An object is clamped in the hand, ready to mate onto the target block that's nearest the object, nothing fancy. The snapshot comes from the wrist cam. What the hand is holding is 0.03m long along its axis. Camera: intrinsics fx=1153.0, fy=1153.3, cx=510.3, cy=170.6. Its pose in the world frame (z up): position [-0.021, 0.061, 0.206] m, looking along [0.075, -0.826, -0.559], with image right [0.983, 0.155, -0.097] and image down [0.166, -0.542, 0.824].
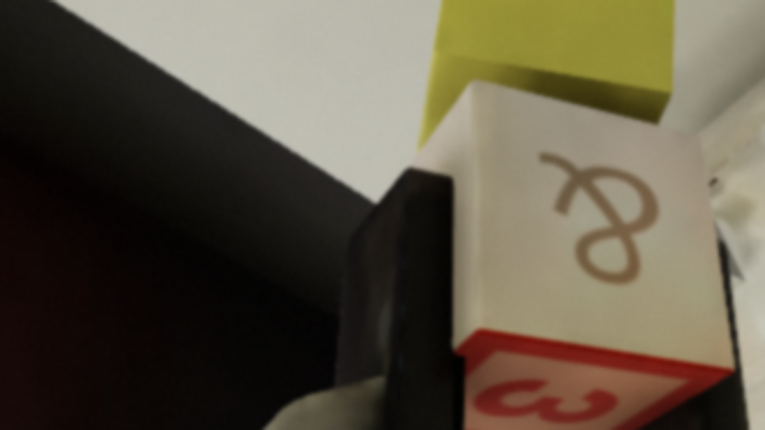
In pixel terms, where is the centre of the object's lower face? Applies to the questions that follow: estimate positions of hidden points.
[534, 170]
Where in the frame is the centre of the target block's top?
[533, 141]
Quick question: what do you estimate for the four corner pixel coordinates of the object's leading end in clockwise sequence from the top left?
[472, 75], [704, 133], [583, 244], [377, 203]
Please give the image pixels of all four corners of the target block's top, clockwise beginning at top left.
[431, 49], [675, 92], [618, 218], [410, 183]
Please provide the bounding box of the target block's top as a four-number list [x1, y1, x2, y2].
[410, 49, 675, 218]
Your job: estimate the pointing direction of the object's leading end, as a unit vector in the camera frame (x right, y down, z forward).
[-0.03, -0.85, 0.52]
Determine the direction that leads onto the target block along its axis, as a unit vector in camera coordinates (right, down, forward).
[0.10, -0.82, 0.56]
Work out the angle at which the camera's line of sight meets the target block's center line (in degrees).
54
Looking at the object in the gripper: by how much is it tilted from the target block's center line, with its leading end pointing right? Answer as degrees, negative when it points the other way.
-8
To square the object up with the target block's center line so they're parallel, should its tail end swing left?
Yes
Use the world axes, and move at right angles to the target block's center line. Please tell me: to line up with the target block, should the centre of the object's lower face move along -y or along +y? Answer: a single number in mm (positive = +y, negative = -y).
-0.3
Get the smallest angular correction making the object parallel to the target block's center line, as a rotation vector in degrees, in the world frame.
[-1, -8, 0]
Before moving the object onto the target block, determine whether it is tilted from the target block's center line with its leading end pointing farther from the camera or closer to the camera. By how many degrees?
2° closer
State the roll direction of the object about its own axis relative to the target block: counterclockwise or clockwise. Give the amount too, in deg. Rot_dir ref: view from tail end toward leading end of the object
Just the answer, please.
17° clockwise
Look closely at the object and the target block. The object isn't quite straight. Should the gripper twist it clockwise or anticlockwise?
anticlockwise
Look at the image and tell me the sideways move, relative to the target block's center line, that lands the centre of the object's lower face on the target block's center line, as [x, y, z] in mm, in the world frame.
[-0.5, -0.3, 0.0]
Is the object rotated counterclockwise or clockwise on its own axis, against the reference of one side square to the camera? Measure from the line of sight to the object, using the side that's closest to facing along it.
Clockwise
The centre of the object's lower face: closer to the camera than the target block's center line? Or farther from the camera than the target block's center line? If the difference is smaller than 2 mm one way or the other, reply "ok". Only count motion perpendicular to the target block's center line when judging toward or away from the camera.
ok
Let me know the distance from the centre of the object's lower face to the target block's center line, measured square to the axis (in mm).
0.6
